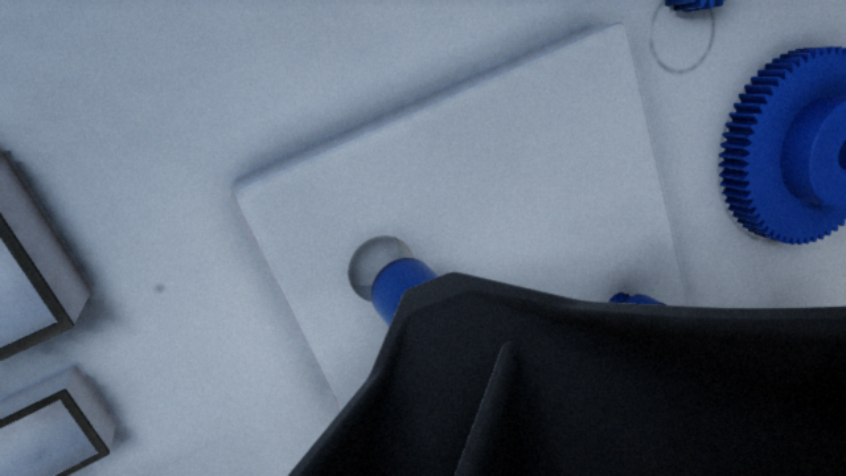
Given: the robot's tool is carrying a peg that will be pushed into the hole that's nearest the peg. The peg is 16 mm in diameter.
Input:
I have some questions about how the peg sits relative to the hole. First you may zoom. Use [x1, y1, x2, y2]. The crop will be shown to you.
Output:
[320, 190, 460, 330]
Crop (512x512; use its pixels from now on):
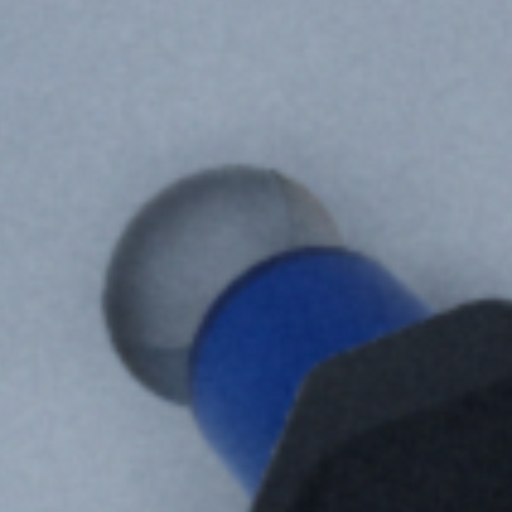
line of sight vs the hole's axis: 24°
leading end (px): (304, 362)
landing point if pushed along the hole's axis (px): (266, 323)
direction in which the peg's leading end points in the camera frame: [-0.37, -0.28, 0.89]
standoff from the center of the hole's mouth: 8 mm
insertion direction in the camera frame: [-0.34, -0.24, 0.91]
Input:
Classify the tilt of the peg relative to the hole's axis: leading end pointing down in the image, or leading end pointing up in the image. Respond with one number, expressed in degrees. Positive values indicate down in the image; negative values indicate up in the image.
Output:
-3
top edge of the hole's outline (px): (227, 167)
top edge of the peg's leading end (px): (305, 243)
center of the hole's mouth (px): (229, 291)
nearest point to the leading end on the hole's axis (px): (266, 328)
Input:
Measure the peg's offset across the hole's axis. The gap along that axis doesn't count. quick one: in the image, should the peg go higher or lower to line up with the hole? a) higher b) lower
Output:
a
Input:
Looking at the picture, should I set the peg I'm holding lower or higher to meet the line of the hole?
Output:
higher
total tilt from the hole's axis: 3°
